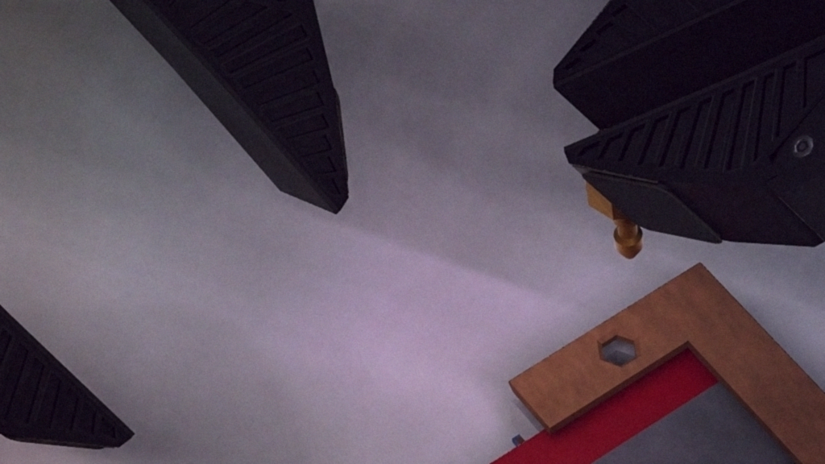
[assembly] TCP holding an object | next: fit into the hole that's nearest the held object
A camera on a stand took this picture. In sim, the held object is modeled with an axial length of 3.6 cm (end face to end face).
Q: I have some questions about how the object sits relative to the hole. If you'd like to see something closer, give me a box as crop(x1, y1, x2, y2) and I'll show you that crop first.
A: crop(510, 190, 730, 410)
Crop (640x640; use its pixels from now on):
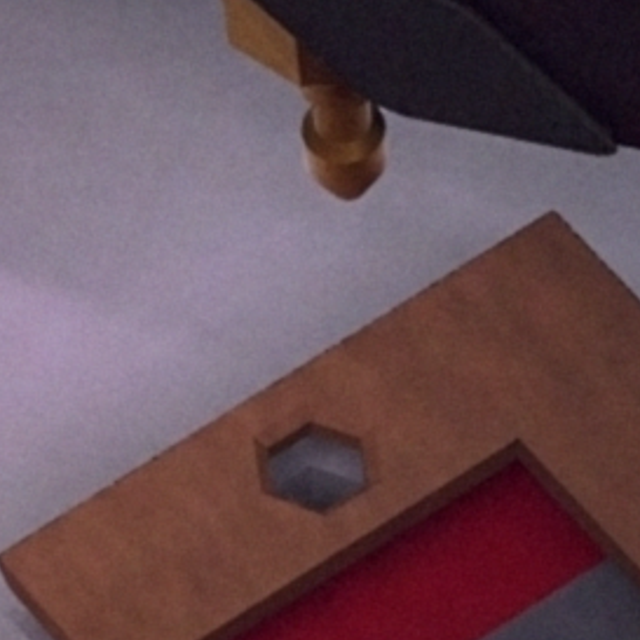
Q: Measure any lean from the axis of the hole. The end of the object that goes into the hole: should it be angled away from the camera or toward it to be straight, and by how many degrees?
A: Toward the camera, 2°
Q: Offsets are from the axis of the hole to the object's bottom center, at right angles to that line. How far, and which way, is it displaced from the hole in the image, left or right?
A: 2 mm right
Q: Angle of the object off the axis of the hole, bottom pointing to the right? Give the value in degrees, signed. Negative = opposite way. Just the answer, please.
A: 3
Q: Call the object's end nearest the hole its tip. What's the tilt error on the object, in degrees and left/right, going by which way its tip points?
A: 3° right
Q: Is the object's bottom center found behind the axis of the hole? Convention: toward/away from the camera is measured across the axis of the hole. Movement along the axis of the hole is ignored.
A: Yes
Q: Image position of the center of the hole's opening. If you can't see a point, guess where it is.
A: (316, 458)
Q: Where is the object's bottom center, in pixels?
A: (349, 187)
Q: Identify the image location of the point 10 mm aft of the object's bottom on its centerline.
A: (341, 110)
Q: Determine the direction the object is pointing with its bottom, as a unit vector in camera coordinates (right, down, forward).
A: [0.11, 0.55, 0.83]
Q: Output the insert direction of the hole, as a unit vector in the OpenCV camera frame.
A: [0.06, 0.59, 0.81]
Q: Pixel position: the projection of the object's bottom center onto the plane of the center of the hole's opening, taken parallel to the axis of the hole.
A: (348, 421)
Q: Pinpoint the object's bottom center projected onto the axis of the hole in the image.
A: (315, 225)
